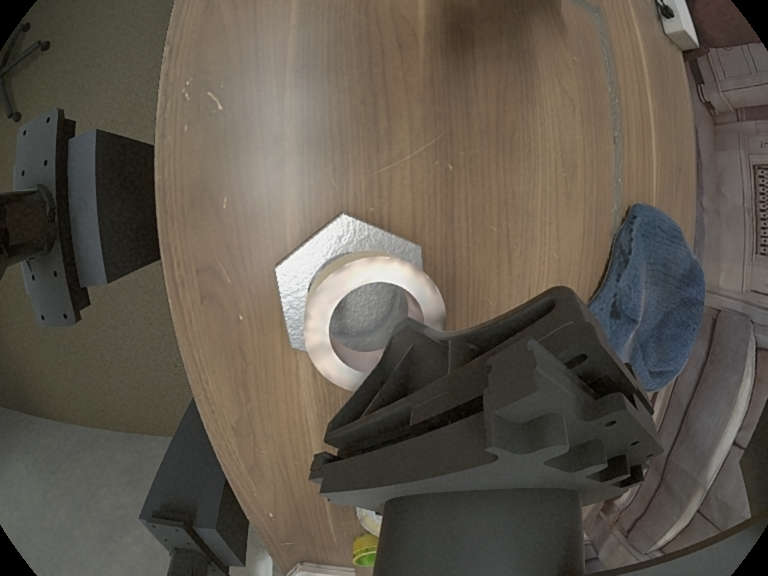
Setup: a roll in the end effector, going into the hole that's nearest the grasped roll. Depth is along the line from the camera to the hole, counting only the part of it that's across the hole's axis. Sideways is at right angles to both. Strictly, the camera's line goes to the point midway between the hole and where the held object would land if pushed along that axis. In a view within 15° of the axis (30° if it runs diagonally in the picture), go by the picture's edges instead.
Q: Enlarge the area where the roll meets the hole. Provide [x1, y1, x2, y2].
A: [230, 160, 470, 400]
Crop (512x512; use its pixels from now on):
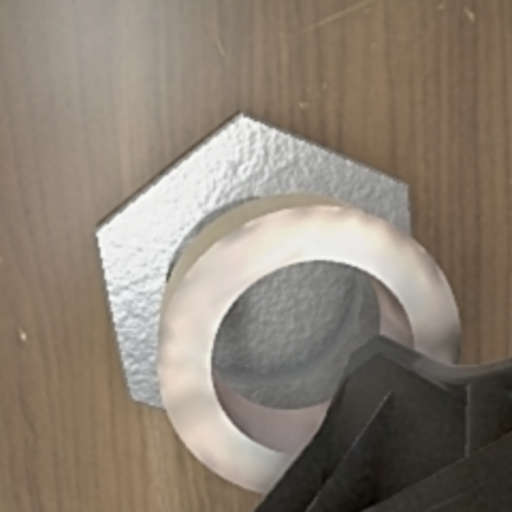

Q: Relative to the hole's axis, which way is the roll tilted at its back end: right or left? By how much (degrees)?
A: 2° right

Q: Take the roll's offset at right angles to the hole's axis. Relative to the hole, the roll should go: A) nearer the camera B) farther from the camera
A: B

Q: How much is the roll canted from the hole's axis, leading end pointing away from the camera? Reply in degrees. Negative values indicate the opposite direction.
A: 3
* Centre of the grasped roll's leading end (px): (294, 327)
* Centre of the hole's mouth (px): (265, 294)
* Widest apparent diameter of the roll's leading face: 266 px
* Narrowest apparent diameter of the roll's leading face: 249 px
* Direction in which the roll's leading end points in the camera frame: [-0.22, -0.22, 0.95]
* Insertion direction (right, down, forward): [-0.21, -0.27, 0.94]
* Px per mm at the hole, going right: 2.8
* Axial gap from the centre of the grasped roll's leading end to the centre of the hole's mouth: 62 mm
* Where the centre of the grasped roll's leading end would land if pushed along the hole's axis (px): (265, 265)
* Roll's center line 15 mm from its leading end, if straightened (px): (305, 349)
